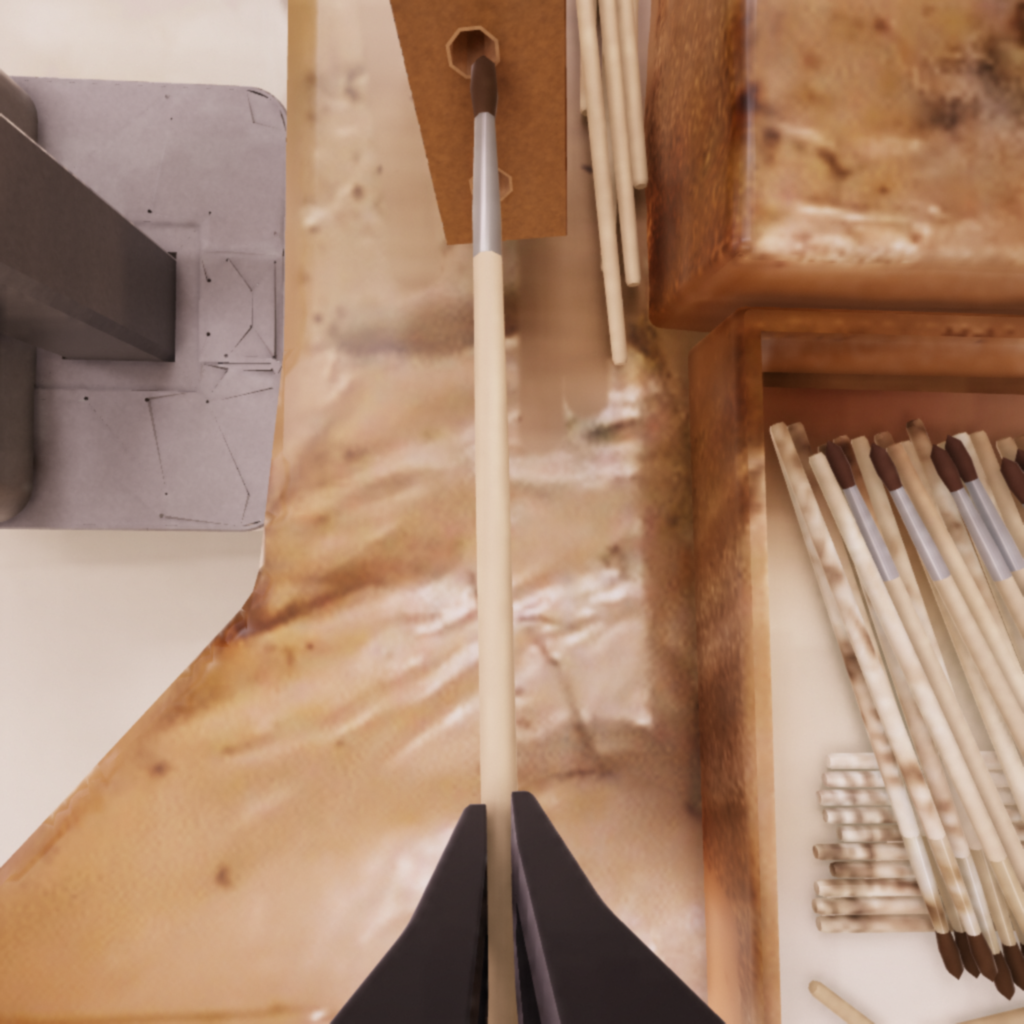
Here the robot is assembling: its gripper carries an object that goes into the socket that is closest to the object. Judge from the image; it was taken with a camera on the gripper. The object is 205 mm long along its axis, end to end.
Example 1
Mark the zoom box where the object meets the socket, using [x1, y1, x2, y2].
[410, 0, 570, 160]
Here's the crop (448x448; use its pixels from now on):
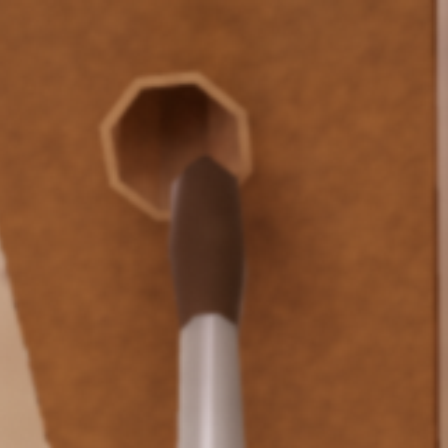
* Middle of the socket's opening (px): (176, 149)
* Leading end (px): (205, 153)
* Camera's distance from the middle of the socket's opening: 18.3 cm
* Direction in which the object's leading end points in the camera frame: [-0.03, -0.96, 0.27]
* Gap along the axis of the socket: 1 mm
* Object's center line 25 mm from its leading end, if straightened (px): (210, 386)
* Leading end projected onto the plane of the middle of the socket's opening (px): (205, 141)
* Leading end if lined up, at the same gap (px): (177, 161)
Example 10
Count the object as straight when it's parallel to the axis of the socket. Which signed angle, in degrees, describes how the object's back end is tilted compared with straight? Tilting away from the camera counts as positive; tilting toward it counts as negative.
+4.9°
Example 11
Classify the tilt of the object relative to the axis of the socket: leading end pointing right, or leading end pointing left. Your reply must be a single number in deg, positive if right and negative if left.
-0.3
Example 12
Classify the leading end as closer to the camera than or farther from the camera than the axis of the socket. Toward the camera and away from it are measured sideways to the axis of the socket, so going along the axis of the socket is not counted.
Closer
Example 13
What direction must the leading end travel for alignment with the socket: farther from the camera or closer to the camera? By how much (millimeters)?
Farther, 1 mm
